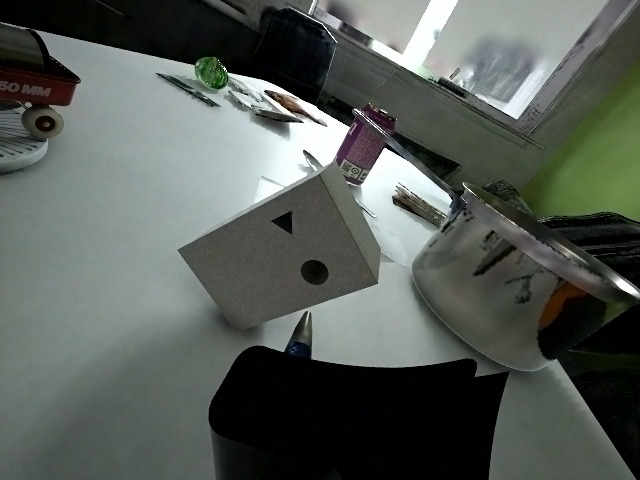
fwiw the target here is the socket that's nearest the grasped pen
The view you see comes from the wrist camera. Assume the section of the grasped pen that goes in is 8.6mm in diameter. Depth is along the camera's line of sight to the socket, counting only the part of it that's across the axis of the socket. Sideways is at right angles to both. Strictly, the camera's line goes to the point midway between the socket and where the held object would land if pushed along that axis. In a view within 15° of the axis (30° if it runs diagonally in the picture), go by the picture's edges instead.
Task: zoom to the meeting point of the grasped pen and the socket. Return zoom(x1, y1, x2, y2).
zoom(260, 230, 400, 370)
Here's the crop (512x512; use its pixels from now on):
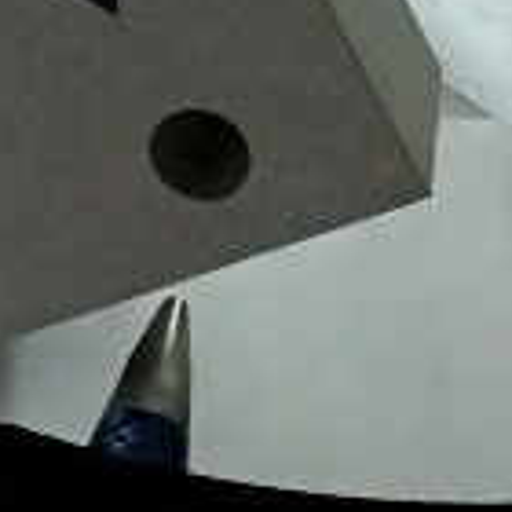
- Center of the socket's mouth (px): [199, 156]
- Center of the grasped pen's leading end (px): [175, 305]
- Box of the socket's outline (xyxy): [149, 109, 250, 201]
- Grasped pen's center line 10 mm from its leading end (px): [153, 395]
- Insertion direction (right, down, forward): [0.22, -0.39, 0.89]
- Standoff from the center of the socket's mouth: 34.3 mm
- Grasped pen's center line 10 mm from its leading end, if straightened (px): [144, 380]
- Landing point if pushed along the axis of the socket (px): [249, 128]

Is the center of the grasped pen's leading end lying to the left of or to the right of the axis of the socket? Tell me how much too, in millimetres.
4.1 mm right

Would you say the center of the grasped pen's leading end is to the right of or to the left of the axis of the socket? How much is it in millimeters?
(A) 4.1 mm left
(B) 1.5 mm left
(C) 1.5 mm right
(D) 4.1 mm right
D

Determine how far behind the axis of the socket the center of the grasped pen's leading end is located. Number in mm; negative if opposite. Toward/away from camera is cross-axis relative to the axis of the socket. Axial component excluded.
-6.6

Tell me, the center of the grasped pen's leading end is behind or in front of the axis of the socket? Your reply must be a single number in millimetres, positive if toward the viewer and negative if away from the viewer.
6.6

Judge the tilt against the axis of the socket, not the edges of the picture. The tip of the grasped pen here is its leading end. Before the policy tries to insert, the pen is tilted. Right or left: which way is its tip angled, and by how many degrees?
Left, 7 degrees

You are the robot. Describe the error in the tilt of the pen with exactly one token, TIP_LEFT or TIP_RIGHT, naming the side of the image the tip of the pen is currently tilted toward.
TIP_LEFT

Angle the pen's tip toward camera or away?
away
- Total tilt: 10°
